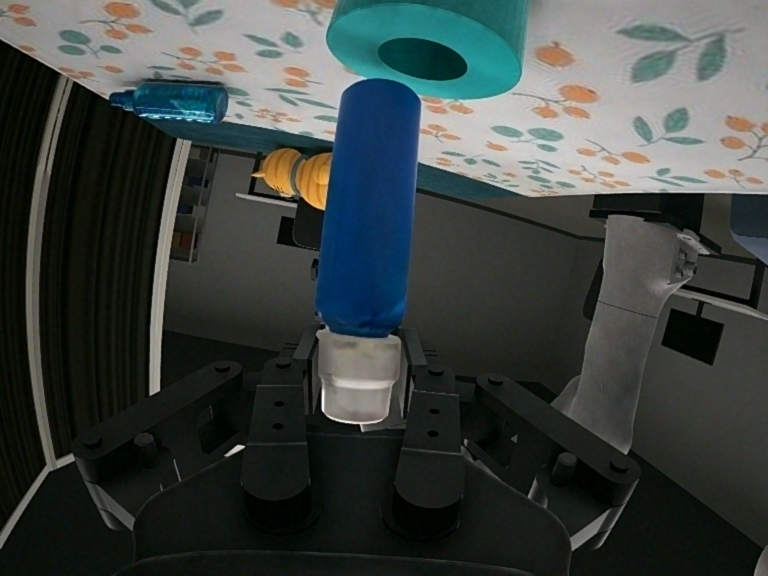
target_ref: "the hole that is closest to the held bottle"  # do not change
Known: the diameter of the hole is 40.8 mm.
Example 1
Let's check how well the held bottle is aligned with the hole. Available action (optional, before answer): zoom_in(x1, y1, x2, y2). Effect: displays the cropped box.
zoom_in(130, 0, 560, 430)
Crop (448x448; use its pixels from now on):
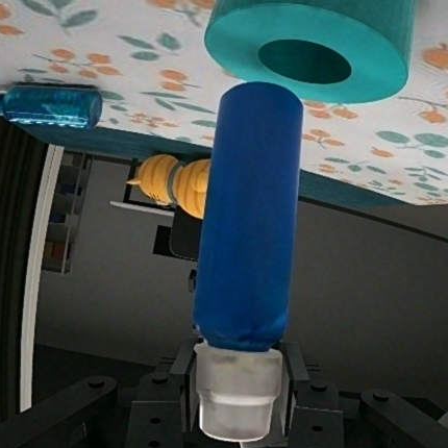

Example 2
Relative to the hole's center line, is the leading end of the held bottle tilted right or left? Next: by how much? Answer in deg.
6.1 deg left

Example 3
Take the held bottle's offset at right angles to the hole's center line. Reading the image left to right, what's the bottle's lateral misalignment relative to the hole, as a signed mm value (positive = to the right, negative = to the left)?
-14 mm

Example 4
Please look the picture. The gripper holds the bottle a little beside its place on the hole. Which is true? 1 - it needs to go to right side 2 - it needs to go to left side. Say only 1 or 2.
1

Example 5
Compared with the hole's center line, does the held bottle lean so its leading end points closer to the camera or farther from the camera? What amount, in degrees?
10.3 deg farther

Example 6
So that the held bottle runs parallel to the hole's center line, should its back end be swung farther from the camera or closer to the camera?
farther

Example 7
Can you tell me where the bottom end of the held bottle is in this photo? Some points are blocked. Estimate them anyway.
(262, 101)

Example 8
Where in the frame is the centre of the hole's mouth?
(304, 63)

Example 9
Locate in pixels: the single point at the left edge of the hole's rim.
(257, 53)

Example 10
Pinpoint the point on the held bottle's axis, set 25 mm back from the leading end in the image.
(256, 154)

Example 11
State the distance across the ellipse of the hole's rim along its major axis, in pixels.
95

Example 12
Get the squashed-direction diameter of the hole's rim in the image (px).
41

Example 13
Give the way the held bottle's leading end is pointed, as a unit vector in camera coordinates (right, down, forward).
[0.09, -1.00, 0.03]

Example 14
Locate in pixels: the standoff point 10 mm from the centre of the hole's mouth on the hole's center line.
(300, 82)

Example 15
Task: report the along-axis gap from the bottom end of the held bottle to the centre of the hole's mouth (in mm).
22

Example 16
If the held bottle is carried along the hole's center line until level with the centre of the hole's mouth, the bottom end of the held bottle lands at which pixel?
(272, 56)
